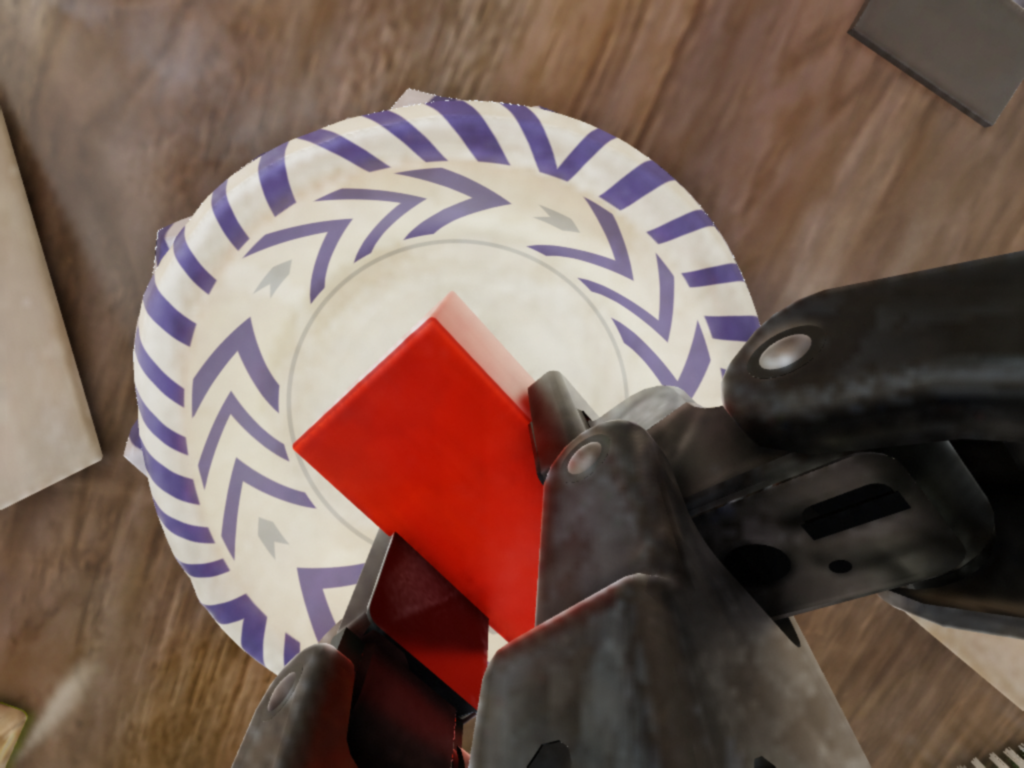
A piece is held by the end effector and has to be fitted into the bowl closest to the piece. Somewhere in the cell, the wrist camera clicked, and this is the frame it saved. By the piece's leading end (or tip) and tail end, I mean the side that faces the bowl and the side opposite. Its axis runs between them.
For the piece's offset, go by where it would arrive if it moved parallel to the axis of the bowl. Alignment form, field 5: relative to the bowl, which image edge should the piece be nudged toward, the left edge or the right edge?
Left edge

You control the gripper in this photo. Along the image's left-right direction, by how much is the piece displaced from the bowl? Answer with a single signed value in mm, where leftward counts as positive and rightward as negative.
-8.2 mm

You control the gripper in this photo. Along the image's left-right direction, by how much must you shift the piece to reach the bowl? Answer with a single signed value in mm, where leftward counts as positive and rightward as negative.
+8.2 mm

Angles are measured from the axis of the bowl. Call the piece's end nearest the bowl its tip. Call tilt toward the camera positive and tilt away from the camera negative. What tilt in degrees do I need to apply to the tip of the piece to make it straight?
-4°

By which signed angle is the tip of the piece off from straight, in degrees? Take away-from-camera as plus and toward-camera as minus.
-4°

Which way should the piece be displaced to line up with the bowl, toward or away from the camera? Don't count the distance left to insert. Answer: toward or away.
away

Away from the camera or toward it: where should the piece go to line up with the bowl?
Away from it
